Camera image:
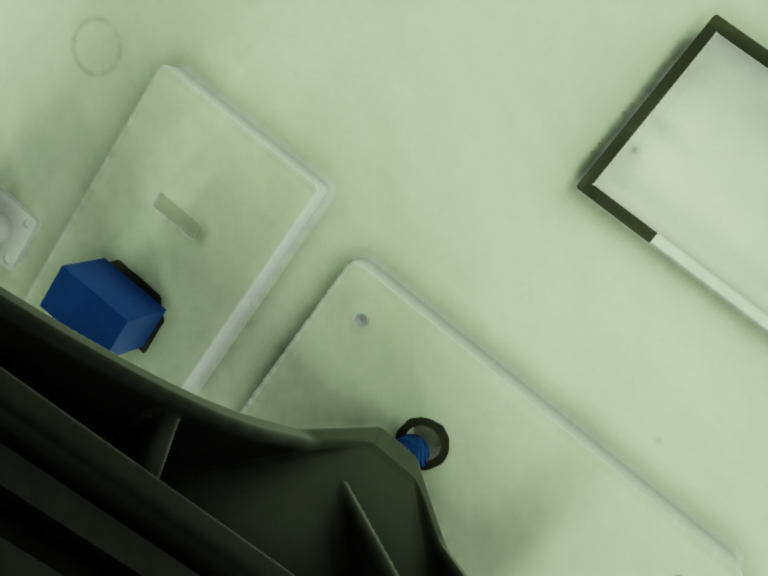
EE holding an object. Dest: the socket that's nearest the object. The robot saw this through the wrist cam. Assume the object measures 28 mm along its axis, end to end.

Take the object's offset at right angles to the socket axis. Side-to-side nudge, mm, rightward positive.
2.0 mm

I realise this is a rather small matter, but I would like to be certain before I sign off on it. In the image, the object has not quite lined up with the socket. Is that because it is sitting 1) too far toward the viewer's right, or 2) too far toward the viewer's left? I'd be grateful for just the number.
2

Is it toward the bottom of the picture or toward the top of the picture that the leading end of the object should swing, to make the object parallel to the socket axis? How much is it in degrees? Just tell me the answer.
8 deg up

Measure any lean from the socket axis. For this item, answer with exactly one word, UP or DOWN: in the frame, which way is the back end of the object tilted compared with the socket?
UP

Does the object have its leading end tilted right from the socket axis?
Yes

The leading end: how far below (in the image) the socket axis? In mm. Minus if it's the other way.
1.7
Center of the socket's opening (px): (422, 443)
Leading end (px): (412, 451)
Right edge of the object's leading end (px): (429, 453)
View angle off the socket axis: 24 deg
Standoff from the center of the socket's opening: 1.1 mm
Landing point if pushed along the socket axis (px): (413, 449)
